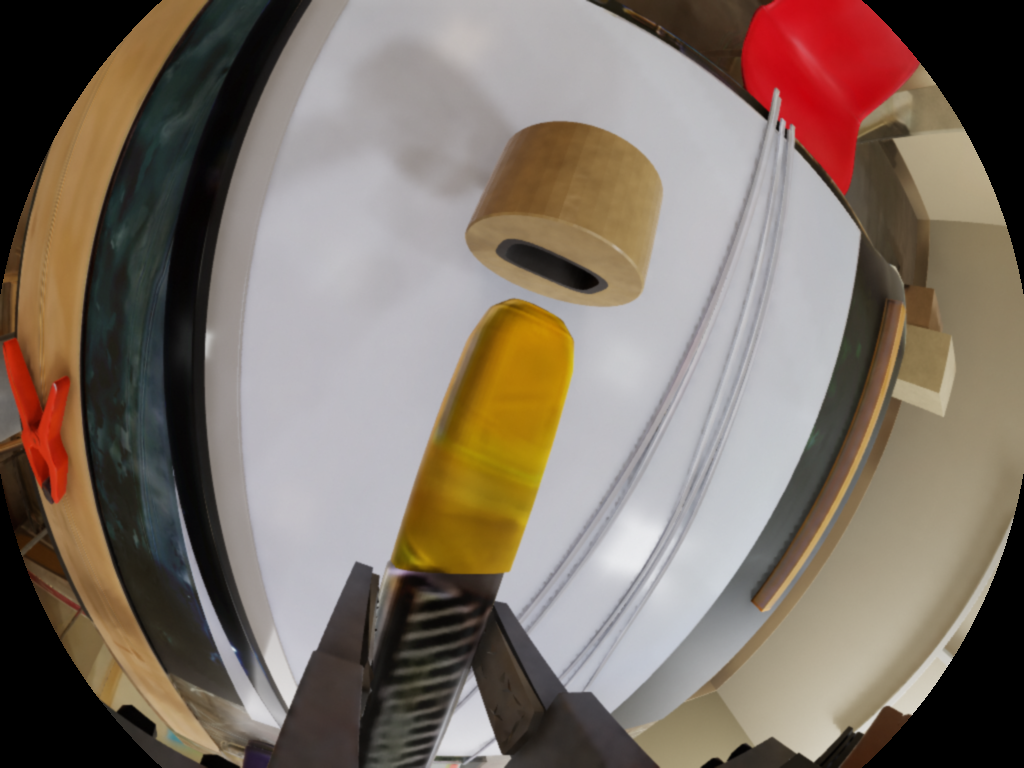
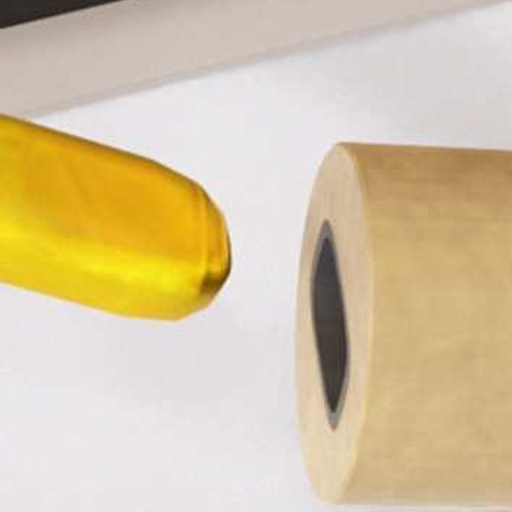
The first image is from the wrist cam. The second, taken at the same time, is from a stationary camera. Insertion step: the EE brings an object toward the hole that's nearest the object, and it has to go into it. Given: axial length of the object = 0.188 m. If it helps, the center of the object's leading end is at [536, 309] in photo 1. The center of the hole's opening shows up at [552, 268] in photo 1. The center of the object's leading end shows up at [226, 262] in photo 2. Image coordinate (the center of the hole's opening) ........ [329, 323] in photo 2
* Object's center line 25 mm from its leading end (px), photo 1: [509, 391]
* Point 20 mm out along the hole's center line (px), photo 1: [532, 325]
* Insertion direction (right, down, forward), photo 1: [0.32, -0.95, 0.07]
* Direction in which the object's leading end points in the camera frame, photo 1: [0.29, -0.90, 0.33]
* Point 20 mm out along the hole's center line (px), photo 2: [207, 319]
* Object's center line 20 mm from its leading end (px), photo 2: [108, 228]
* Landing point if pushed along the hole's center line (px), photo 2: [337, 267]
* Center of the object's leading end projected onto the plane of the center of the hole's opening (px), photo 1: [554, 254]

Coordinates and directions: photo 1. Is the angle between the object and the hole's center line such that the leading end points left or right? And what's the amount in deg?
0°

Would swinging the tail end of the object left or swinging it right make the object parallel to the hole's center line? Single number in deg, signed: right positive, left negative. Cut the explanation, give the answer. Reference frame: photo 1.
0

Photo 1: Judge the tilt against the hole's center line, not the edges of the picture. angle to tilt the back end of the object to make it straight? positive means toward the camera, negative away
-15°

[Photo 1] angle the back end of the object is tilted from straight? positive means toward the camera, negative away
+15°

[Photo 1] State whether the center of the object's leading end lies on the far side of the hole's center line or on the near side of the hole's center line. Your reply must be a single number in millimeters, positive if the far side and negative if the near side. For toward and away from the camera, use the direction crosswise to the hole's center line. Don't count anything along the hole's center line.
-10.3

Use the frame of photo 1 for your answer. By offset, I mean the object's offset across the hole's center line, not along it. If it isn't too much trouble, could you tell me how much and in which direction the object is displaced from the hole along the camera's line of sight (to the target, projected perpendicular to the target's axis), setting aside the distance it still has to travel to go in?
10.3 mm toward the camera
